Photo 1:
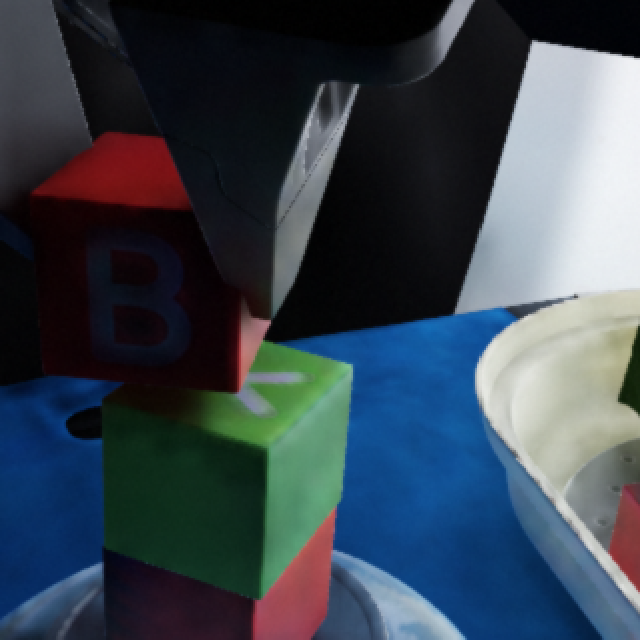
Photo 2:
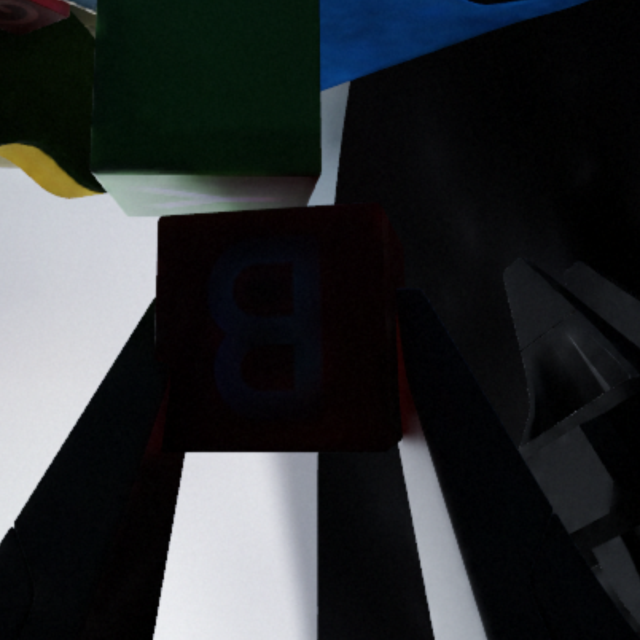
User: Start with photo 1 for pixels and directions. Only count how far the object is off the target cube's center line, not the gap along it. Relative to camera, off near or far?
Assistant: Far
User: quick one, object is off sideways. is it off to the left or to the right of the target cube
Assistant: to the left
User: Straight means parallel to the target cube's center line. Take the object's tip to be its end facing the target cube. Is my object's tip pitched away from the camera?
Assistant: Yes.
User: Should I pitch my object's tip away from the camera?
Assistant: No.
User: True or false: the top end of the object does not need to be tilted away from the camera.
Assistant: False
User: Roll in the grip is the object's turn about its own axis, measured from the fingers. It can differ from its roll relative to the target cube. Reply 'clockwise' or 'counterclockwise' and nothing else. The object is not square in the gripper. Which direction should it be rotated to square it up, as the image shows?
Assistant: clockwise
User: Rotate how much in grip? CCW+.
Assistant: -12°
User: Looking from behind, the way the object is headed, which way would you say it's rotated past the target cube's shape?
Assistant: Counterclockwise.
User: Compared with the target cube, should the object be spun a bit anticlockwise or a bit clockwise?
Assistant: clockwise
